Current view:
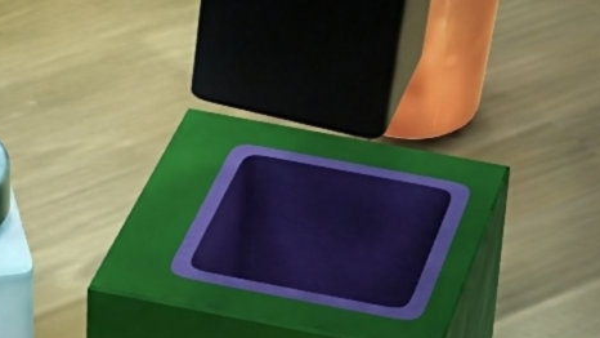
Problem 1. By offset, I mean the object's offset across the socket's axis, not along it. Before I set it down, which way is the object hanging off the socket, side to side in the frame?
Left

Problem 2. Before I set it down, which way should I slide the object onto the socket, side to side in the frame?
Right

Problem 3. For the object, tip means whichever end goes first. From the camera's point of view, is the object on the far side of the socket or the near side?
The far side

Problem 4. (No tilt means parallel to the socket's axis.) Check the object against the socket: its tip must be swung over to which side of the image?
Right

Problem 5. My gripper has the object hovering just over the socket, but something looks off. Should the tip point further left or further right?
Further right.
